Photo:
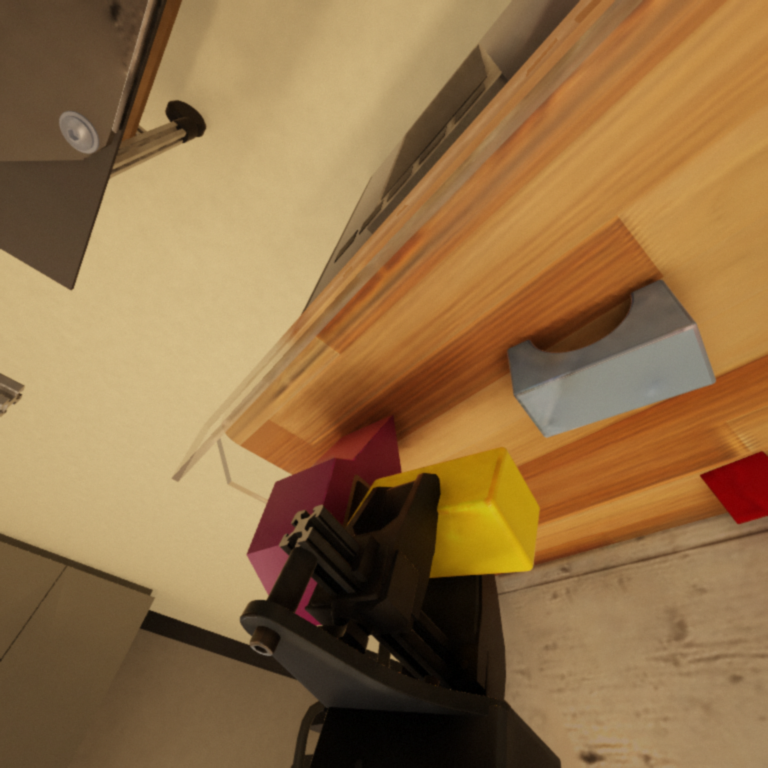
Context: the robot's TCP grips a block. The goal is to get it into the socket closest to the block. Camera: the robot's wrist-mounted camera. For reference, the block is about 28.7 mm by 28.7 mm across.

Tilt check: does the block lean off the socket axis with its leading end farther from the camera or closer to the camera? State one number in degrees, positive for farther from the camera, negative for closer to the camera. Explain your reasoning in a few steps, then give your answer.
If it were straight, the block would be seen about 53° from end-on
It's seen about 50° from end-on
Its tail end leans 53 - 50 = 3° closer to the camera, so its leading end points farther from the camera
Answer: 3
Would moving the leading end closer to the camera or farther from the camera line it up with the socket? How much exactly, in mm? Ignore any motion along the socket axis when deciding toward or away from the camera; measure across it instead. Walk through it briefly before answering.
Leading end at [378, 528], socket at [373, 529]
Gap along the axis ≈ 2.3 mm
Pushed straight in, it lands at [373, 529]
Its miss has a component of 0.1 px farther from the camera
Scale that way ≈ 1.51 px/mm
Offset = 0.1 / 1.51 = 0.1 mm
Answer: closer, 0.1 mm
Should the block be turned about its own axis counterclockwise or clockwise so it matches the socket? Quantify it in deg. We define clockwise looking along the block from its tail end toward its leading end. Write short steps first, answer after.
Across its leading end, its midline runs from [359, 501] to [396, 554]
Matched to the socket, that would run from [355, 510] to [399, 544]
So it's rolled about 18° clockwise
Answer: counterclockwise, 18 deg
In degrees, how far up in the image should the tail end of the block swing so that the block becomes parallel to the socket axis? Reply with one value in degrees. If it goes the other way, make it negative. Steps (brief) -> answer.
Leading end at [378, 528]
50 mm back along its center line: [490, 509]
If it were straight, that would be at [490, 498]
The difference has a component of 10.9 px down in the image
At about 3.11 px/mm, that's 10.9 / 3.11 = 3.5 mm
Its tail end leans asin(3.5 / 50) = 4° that way, so its leading end points up in the image
Answer: 4
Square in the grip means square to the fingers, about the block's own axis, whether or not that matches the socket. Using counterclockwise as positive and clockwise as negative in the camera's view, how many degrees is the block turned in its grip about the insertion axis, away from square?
-8°
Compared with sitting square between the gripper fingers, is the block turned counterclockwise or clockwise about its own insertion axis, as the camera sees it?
Clockwise
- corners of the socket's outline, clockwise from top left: [357, 479], [400, 514], [391, 583], [341, 548]
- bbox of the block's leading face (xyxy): [342, 478, 407, 583]
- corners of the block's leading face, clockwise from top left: [374, 478], [407, 528], [382, 583], [342, 527]
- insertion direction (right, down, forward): [-0.78, 0.39, 0.49]
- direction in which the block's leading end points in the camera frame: [-0.76, 0.33, 0.56]
